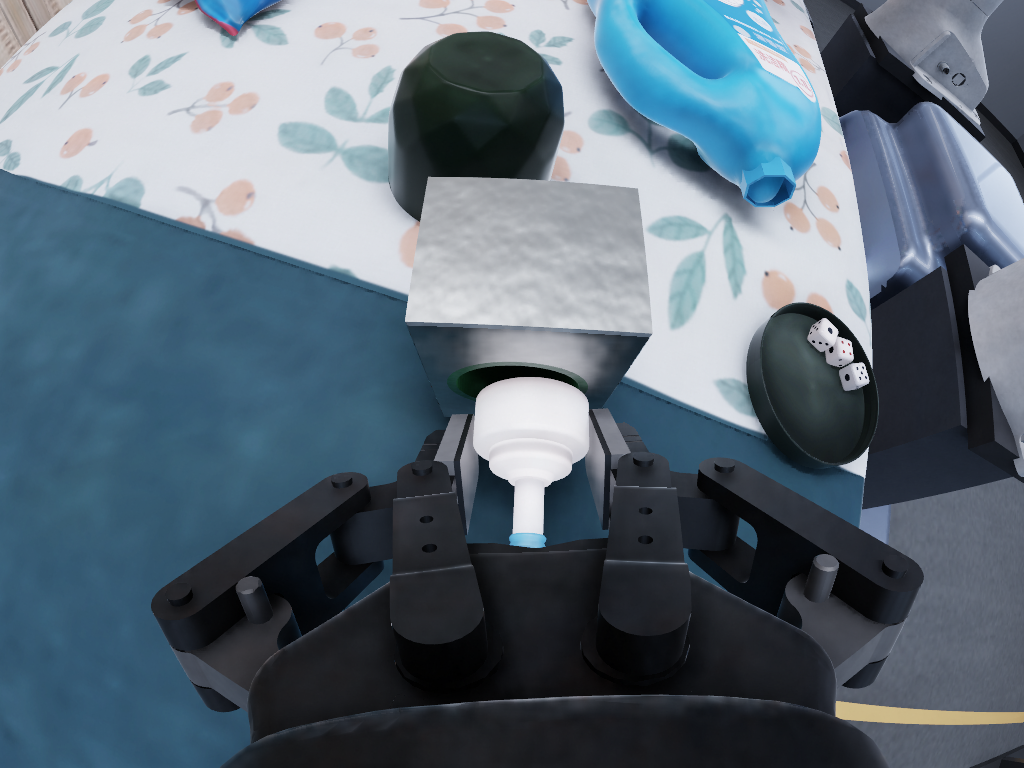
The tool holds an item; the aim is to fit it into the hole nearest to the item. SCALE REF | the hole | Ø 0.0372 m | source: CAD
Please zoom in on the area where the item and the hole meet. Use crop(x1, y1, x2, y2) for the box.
crop(420, 290, 660, 530)
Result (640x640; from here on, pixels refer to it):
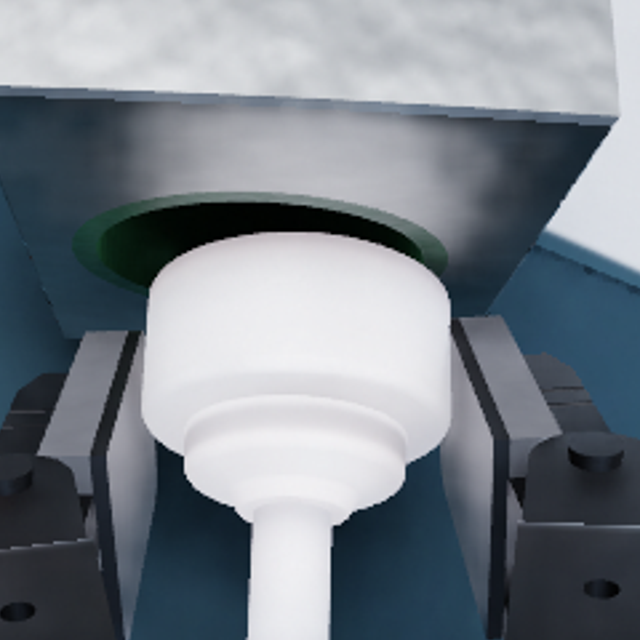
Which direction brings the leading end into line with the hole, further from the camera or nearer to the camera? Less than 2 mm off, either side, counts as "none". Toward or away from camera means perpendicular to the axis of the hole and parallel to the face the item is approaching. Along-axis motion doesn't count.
nearer
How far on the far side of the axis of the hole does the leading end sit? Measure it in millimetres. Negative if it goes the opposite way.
+5.6
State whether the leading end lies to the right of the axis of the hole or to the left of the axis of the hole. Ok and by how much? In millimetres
4.8 mm right
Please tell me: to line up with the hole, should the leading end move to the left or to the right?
left
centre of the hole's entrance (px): (259, 260)
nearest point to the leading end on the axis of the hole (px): (258, 290)
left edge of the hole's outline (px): (96, 254)
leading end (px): (299, 305)
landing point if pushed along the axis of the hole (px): (299, 276)
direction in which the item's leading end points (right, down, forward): [0.04, -0.87, 0.50]
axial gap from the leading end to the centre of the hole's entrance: 3.6 mm
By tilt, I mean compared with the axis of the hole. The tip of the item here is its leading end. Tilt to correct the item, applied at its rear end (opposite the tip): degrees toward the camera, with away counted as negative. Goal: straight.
-10.9°
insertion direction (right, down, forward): [0.04, -0.95, 0.32]
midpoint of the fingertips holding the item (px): (297, 420)
